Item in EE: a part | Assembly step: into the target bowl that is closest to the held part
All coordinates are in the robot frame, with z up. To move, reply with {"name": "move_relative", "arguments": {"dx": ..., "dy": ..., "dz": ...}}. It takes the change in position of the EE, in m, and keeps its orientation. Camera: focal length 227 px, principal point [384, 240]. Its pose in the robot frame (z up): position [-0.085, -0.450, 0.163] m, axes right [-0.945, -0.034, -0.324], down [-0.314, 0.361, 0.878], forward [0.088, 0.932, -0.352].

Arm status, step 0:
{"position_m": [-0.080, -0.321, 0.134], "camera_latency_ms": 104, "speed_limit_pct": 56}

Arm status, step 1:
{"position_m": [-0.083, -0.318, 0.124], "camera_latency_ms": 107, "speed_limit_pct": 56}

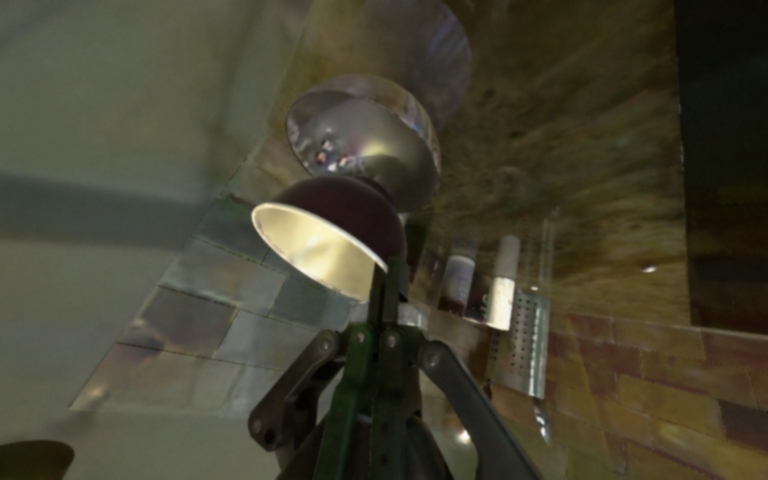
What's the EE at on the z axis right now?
0.124
